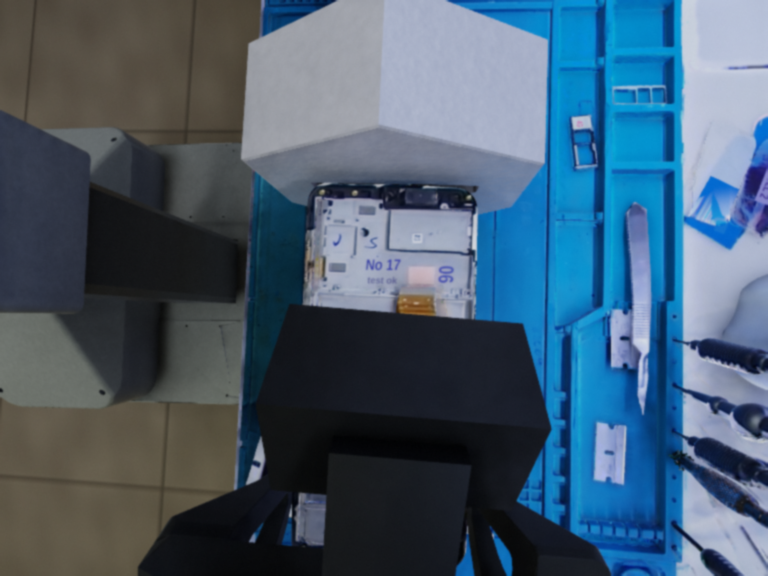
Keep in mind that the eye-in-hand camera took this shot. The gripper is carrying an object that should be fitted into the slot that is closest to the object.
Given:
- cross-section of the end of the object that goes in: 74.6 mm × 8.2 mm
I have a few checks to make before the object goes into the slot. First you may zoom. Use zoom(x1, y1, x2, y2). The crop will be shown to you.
zoom(220, 80, 580, 440)
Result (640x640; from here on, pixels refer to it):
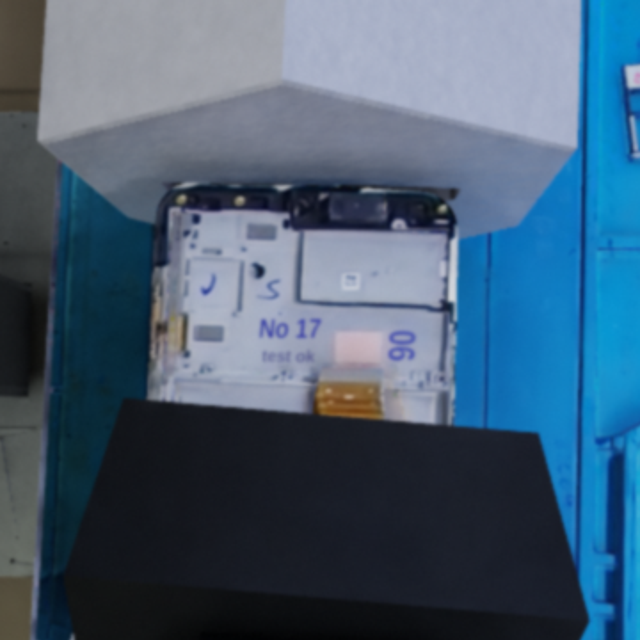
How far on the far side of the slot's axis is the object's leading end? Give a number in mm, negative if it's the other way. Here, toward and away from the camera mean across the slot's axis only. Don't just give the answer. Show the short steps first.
Leading end at (307, 187), slot at (309, 191)
Gap along the axis ≈ 3.9 mm
Pushed straight in, it lands at (308, 172)
Its miss has a component of 18.8 px to the near side
Scale that way ≈ 1.12 px/mm
Offset = 18.8 / 1.12 = 16.8 mm
Final answer: -16.8
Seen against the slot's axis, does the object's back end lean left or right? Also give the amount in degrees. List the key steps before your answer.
Leading end at (307, 187)
50 mm back along its center line: (298, 387)
If it were straight, that would be at (298, 387)
The difference has a component of 0.3 px right
At about 4.07 px/mm, that's 0.3 / 4.07 = 0.1 mm
Its back end leans asin(0.1 / 50) = 0° that way
Final answer: 0°
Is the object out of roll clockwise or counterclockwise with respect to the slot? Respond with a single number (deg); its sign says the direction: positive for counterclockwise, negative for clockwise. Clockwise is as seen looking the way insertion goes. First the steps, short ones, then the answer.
Across its leading end, its midline runs from (180, 182) to (435, 192)
Matched to the slot, that would run from (182, 185) to (436, 189)
So it's rolled about 5° clockwise
Final answer: -5
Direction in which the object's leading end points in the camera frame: [0.04, -1.00, 0.05]
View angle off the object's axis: 74°
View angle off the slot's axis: 74°
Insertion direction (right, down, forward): [0.05, -1.00, 0.06]
